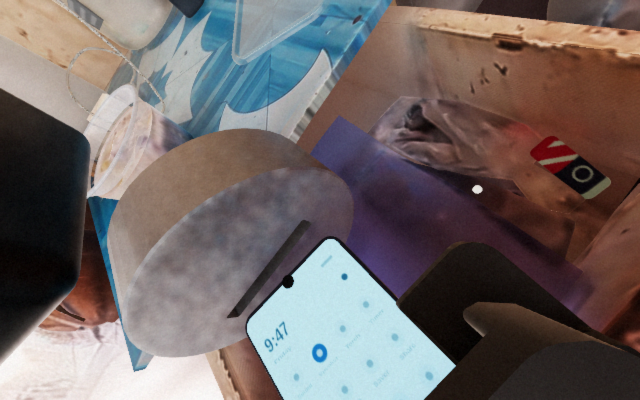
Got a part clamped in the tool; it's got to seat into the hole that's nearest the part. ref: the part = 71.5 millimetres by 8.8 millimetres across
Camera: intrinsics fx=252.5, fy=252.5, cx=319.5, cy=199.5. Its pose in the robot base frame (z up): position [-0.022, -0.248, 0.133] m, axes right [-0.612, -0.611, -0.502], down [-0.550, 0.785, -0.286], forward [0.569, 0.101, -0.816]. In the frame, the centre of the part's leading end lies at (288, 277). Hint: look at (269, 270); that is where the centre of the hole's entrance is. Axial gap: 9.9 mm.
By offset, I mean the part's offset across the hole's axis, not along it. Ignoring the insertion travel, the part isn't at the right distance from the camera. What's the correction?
Bring it closer to the camera.

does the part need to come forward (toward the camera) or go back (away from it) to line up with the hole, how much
forward, 1.9 mm

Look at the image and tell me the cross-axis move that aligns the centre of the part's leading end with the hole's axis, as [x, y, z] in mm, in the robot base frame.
[0.0, 4.6, 4.6]

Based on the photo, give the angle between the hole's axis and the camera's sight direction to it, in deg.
59.4

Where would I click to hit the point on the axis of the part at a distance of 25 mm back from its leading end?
(315, 314)

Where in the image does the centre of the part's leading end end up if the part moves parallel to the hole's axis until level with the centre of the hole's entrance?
(278, 265)

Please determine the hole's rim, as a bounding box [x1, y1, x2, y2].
[225, 219, 312, 318]

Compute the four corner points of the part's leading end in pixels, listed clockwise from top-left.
(325, 233), (330, 237), (253, 318), (243, 319)

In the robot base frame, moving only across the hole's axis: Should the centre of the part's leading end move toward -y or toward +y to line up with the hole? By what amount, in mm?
4.6 mm +y

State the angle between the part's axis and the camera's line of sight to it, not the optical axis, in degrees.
67.3

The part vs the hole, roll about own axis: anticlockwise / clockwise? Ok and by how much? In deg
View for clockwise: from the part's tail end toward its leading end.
8.0° clockwise

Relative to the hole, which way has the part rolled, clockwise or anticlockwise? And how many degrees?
8.0° clockwise

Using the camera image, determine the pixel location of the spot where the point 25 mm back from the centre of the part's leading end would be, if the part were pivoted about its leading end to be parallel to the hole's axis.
(315, 313)

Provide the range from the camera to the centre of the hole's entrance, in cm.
15.2 cm

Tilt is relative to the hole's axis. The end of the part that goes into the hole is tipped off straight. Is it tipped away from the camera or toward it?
toward

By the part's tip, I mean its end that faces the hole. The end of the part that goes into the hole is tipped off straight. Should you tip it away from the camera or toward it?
away
